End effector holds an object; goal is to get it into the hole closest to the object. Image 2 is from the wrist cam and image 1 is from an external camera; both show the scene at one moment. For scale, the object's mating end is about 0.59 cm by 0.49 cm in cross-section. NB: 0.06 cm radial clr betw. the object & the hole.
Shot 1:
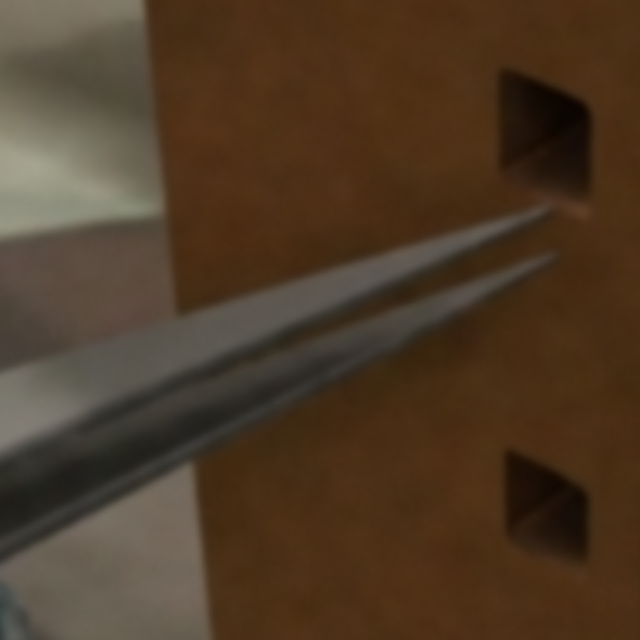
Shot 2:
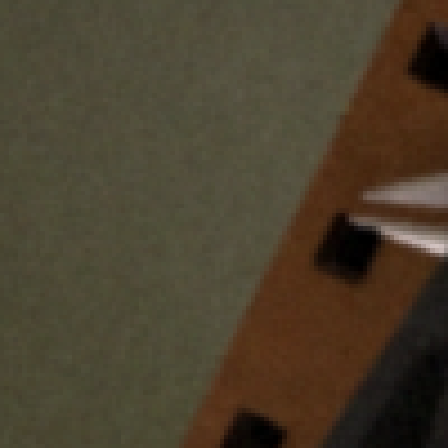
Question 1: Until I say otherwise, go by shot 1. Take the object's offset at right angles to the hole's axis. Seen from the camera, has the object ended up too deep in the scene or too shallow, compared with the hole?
Too deep
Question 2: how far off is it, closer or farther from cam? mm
farther, 2.5 mm
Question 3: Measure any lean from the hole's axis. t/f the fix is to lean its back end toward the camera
true
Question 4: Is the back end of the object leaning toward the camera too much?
No
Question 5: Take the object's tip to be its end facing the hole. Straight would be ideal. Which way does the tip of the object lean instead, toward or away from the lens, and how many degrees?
Toward the lens, 21°
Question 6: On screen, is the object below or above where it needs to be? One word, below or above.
below
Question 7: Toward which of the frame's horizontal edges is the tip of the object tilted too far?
Toward the bottom edge
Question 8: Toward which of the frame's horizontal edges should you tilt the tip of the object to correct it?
Toward the top edge
